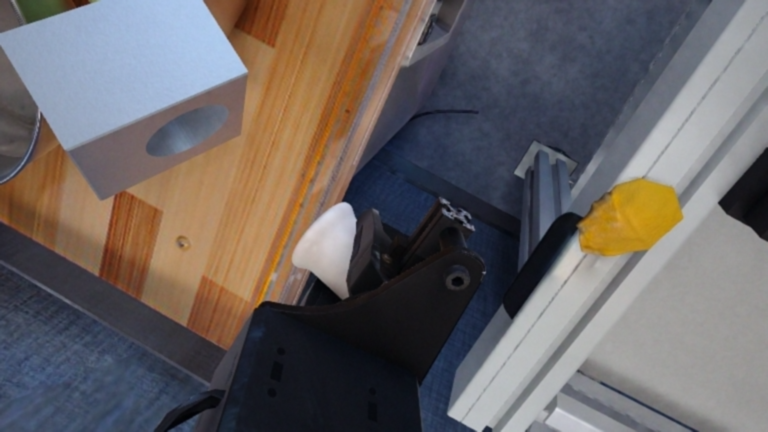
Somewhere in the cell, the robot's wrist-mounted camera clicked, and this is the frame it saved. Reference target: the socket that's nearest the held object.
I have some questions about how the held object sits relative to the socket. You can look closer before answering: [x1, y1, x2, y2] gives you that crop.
[120, 0, 470, 350]
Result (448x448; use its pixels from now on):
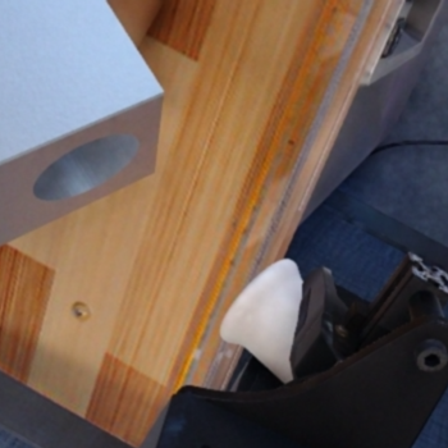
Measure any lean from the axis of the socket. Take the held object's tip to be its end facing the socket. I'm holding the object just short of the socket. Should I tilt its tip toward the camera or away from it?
Toward the camera.
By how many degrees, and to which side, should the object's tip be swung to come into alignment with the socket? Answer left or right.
15 degrees, right
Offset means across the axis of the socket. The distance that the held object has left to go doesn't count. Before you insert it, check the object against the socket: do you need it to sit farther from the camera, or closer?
Closer
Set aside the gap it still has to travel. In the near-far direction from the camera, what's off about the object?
It's too far from the camera.
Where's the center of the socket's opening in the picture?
(87, 168)
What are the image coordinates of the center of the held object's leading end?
(255, 297)
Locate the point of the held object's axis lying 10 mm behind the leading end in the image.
(280, 319)
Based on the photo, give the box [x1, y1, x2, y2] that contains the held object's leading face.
[217, 257, 290, 336]
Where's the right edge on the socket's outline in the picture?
(138, 140)
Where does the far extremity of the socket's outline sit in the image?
(101, 184)
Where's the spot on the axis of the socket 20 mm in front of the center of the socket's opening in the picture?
(126, 229)
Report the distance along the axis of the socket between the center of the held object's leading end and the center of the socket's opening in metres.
0.0532 m
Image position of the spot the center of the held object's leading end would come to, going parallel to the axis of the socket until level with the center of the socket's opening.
(159, 146)
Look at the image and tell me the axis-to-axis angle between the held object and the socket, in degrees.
18°
